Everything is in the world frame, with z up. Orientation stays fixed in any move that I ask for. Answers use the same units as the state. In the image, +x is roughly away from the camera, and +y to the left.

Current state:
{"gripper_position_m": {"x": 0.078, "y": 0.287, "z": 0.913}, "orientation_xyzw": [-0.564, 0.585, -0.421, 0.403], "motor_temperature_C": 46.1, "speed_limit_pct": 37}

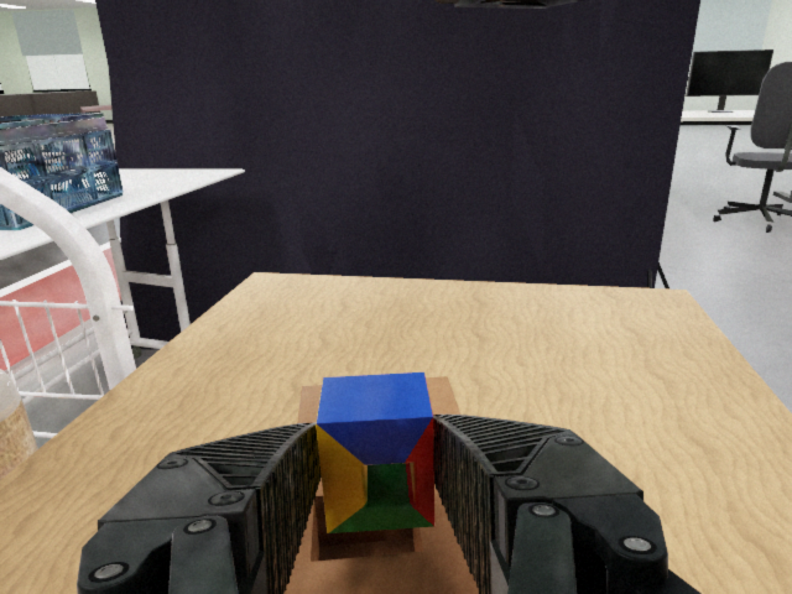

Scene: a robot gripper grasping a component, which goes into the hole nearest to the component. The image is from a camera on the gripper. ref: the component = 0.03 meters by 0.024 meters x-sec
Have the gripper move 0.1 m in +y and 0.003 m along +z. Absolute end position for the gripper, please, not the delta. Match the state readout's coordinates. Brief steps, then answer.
Now at {"x": 0.078, "y": 0.287, "z": 0.913}
Move by {"x": 0.000, "y": 0.100, "z": 0.003}
x: 0.078 + 0.000 = 0.078
y: 0.287 + 0.100 = 0.387
z: 0.913 + 0.003 = 0.916
=> {"x": 0.078, "y": 0.387, "z": 0.916}
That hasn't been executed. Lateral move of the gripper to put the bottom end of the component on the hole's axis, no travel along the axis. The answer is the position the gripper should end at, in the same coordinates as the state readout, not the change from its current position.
{"x": 0.079, "y": 0.292, "z": 0.913}
